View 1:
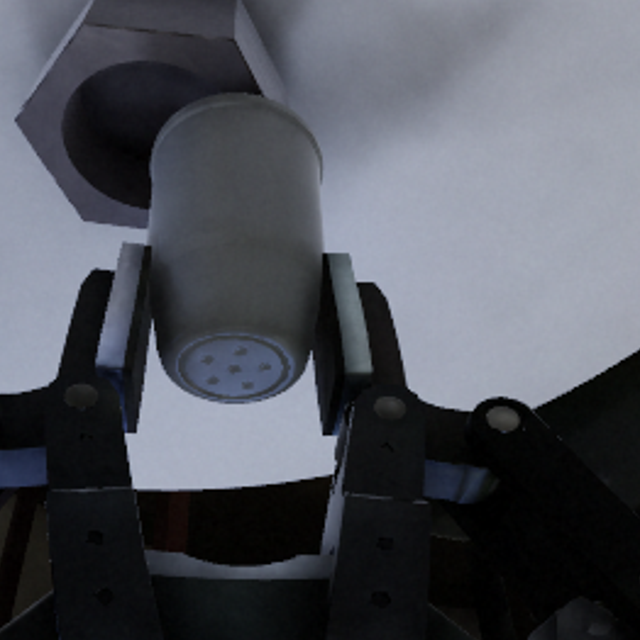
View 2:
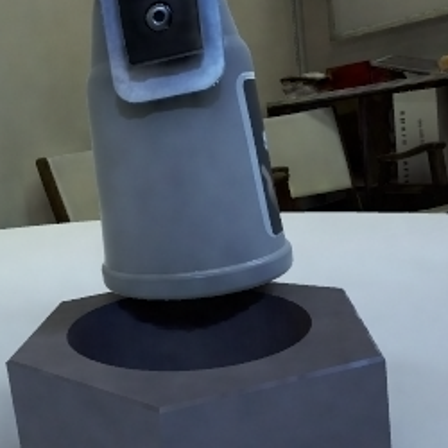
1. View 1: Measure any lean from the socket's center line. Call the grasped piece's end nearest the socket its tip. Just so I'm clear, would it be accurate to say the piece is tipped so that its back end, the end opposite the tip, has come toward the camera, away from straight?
Yes

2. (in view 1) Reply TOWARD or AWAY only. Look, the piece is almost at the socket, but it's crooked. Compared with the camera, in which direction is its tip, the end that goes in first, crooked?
AWAY

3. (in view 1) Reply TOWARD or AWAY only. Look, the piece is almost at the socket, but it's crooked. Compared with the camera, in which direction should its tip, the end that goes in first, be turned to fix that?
TOWARD

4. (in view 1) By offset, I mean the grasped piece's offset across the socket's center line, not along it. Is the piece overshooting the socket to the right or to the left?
right

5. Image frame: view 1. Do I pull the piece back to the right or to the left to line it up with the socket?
left

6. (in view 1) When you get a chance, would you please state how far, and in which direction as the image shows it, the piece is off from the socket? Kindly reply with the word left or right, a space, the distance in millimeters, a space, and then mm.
right 23.3 mm

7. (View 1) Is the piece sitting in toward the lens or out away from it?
out
